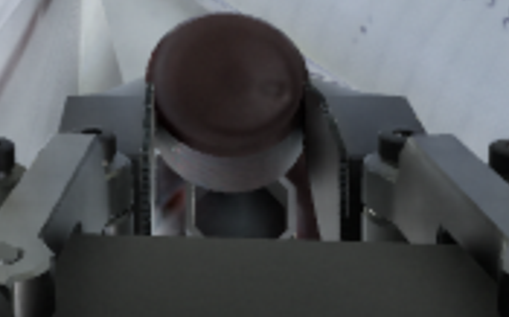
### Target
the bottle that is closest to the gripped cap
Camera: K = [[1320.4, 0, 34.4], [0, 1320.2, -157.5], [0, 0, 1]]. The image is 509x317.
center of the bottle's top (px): (240, 206)
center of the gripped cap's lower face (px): (227, 120)
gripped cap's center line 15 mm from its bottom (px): (228, 78)
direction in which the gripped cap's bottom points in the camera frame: [0.10, 0.63, 0.77]
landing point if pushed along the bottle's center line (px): (228, 180)

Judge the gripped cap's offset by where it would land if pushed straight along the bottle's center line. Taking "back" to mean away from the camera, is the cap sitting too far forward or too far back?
too far back

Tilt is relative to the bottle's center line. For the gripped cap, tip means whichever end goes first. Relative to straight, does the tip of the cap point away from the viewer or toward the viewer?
toward
